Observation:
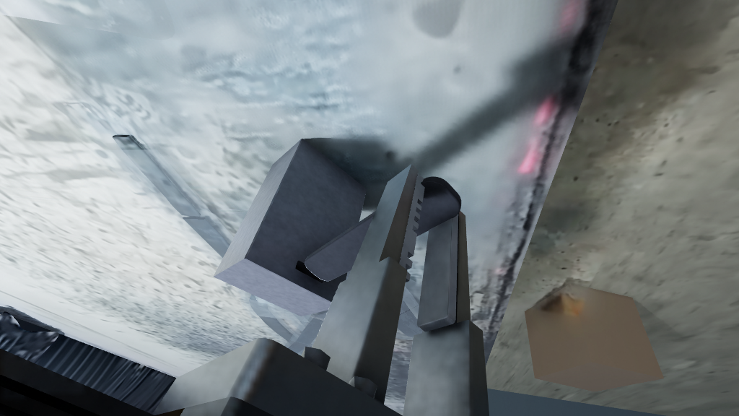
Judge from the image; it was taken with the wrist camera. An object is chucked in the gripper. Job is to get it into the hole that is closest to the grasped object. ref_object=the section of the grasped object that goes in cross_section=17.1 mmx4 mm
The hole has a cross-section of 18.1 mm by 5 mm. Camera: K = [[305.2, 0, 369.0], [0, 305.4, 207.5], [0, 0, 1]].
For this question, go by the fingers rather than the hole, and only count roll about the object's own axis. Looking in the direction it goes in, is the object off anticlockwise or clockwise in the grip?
clockwise
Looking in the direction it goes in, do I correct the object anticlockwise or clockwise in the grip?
anticlockwise
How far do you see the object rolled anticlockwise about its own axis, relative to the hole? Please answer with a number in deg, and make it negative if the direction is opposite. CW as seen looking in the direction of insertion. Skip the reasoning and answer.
-14
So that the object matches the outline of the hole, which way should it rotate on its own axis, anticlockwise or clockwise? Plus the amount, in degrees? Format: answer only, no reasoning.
14 degrees anticlockwise
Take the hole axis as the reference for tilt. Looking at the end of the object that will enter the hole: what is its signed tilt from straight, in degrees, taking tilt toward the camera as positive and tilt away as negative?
-2°
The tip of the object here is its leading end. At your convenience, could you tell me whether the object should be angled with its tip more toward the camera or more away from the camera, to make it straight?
Toward
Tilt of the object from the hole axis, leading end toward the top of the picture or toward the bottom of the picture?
Down
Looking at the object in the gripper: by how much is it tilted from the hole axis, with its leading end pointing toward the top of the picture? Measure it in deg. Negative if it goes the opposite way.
-5
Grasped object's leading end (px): (314,271)
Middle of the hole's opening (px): (310,271)
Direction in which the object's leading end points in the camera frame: [-0.64, 0.43, 0.64]
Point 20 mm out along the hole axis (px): (334,262)
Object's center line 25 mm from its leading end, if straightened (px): (345,258)
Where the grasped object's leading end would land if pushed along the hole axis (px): (310,272)
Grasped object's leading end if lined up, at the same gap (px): (314,270)
